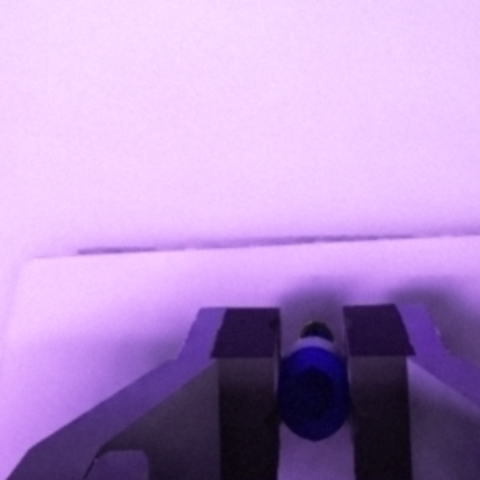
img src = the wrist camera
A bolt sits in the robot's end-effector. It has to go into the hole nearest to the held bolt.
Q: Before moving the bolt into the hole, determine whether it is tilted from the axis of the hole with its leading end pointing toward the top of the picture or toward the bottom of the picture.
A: Up
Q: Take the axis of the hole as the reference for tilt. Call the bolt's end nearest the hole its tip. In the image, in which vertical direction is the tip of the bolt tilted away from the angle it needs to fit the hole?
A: Up
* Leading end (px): (316, 349)
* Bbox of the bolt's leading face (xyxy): [298, 328, 334, 371]
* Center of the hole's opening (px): (315, 344)
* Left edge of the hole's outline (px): (296, 344)
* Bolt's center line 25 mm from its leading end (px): (313, 386)
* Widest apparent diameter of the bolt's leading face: 43 px
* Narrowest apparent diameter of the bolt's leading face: 36 px
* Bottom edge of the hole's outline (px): (316, 368)
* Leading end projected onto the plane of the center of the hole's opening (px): (316, 345)
